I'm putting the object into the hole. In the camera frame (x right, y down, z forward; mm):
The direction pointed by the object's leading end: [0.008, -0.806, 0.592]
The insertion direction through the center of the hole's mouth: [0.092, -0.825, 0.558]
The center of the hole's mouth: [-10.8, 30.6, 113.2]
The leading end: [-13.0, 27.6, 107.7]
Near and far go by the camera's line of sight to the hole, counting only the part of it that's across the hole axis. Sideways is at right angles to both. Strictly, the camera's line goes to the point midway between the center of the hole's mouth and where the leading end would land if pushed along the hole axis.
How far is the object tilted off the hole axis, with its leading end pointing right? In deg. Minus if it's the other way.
-4

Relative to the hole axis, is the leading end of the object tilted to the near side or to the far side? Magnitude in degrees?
far side, 3°

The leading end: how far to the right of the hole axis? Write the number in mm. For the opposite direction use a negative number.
-2.9

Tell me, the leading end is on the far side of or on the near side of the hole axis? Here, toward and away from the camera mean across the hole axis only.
near side
